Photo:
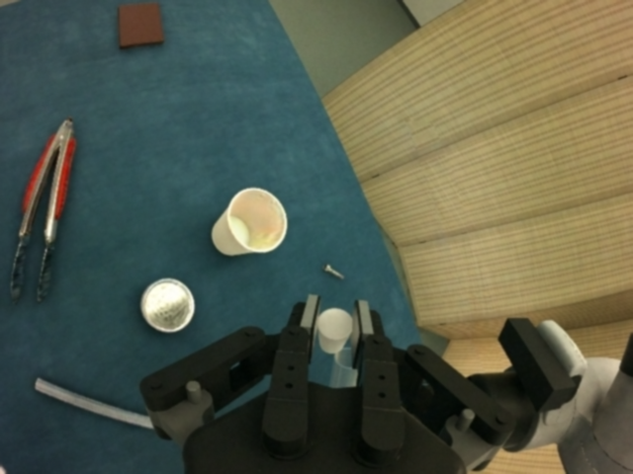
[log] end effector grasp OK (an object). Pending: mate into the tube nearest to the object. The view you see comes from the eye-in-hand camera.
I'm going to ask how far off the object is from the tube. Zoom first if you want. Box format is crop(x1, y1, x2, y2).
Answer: crop(270, 280, 390, 400)
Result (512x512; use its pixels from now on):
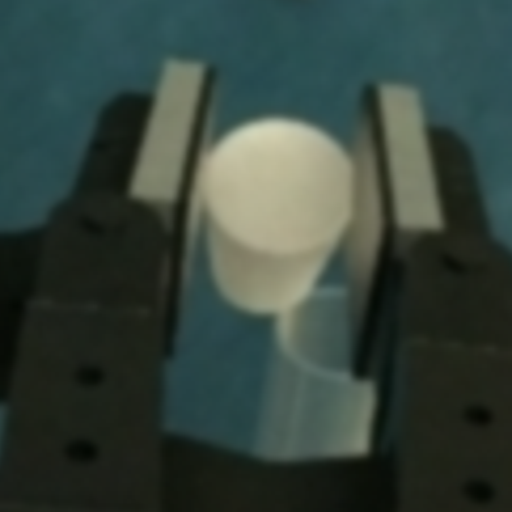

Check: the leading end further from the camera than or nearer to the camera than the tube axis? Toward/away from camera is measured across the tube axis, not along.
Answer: nearer

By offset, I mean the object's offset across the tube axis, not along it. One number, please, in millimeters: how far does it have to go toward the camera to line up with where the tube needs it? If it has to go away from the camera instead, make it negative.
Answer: -7.3 mm

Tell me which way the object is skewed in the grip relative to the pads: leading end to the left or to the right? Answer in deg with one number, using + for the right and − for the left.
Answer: 0

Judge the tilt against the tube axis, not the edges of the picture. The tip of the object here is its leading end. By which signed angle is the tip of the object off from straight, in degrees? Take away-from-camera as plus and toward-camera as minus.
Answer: +22°

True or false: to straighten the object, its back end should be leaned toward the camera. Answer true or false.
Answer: false

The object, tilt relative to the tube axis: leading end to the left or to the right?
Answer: left

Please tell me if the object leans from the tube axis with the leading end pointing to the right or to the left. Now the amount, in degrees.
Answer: 2 deg left
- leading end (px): x=263, y=269
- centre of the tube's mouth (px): x=339, y=329
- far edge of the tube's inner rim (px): x=345, y=291
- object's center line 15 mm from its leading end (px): x=272, y=222
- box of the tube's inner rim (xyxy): [282, 291, 396, 369]
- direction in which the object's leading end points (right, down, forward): [-0.05, 0.72, 0.69]

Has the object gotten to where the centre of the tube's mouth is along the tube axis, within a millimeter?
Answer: no
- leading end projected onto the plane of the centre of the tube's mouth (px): x=251, y=347
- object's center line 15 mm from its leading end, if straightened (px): x=274, y=192
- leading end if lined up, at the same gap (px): x=355, y=252
